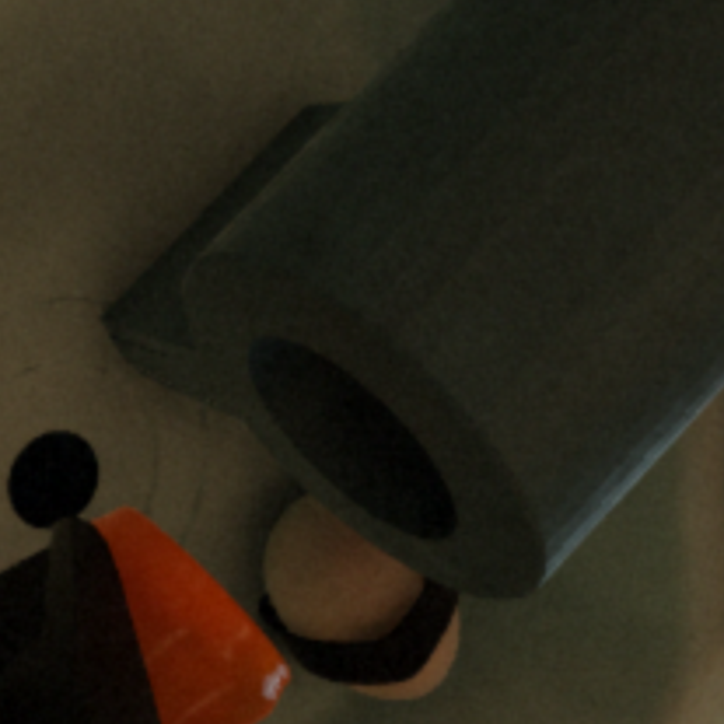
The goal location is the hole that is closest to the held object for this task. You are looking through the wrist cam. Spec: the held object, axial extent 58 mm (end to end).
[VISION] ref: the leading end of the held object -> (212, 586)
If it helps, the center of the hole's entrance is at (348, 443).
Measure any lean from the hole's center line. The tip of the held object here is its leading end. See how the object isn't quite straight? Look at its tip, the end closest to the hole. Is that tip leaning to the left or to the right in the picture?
Right
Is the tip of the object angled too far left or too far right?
Too far right
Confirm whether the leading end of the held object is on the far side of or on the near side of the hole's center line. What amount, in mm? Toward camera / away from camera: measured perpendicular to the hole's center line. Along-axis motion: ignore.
Near side, 2 mm
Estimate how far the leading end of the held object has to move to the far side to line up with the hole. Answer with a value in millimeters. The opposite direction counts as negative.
+2
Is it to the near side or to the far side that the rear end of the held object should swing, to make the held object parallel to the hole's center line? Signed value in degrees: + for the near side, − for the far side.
+3
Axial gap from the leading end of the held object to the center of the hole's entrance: 25 mm
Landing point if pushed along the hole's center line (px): (350, 440)
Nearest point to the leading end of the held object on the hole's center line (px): (212, 588)
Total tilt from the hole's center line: 3°
